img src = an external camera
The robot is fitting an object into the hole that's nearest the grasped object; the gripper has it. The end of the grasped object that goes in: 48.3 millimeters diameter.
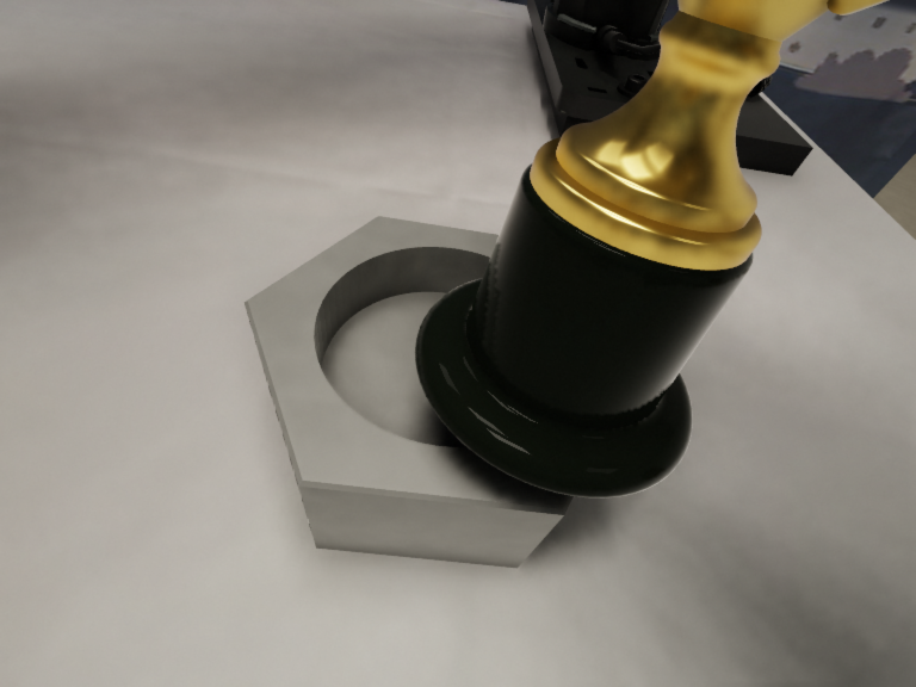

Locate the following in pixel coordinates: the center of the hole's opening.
[449, 329]
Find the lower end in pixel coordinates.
[552, 369]
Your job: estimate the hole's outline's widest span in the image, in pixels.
264
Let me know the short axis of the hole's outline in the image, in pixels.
196
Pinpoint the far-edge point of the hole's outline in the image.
[482, 254]
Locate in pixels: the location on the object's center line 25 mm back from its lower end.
[615, 246]
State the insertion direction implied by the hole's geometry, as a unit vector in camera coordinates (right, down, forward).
[-0.15, 0.64, 0.75]
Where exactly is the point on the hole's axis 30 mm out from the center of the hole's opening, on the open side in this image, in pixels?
[475, 199]
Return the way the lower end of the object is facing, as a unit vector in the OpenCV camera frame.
[-0.21, 0.71, 0.67]
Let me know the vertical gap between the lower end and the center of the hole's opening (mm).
8
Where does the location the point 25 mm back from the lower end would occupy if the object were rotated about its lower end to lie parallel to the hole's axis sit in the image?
[609, 256]
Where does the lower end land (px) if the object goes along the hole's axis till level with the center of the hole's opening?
[539, 395]
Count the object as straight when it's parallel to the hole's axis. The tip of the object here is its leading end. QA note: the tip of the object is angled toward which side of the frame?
Left
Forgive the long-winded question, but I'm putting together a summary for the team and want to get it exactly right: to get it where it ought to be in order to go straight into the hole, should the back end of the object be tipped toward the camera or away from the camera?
Toward
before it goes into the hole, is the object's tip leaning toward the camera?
yes
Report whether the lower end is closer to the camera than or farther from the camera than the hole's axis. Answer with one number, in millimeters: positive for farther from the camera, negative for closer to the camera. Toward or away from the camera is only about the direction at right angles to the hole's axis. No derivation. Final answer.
-9
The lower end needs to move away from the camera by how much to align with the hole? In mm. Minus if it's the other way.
9
